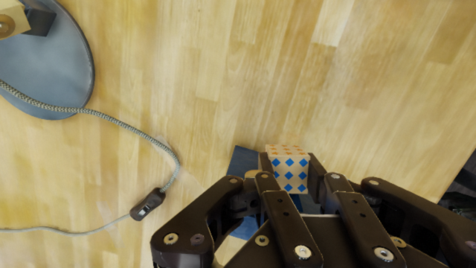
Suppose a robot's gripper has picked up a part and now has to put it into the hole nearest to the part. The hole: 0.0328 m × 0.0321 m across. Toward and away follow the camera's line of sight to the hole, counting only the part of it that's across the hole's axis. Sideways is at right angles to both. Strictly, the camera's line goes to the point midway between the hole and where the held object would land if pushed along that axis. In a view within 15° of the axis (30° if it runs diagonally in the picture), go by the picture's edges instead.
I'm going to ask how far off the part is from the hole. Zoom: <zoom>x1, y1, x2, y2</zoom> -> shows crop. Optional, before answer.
<zoom>230, 130, 360, 260</zoom>
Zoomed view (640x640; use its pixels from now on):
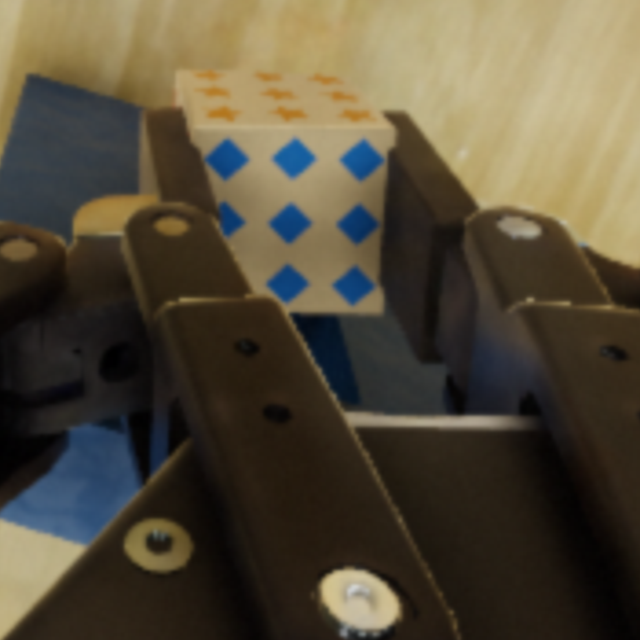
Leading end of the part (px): (265, 273)
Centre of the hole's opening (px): (258, 319)
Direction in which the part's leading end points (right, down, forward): [-0.03, 0.98, 0.22]
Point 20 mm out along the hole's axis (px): (297, 226)
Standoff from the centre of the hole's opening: 14.6 mm
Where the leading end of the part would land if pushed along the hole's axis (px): (236, 343)
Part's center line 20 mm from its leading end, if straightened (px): (308, 170)

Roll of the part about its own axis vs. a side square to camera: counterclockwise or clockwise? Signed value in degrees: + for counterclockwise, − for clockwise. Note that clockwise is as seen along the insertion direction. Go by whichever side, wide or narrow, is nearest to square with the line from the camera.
12

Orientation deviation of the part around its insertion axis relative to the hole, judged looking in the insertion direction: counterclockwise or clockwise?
counterclockwise

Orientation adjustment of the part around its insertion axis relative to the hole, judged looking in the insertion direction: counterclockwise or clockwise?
clockwise

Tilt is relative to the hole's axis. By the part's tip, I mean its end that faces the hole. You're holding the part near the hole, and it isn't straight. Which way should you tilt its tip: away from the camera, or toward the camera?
away

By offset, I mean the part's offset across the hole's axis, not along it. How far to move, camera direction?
9.9 mm away from the camera.

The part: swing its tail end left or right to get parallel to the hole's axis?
Right
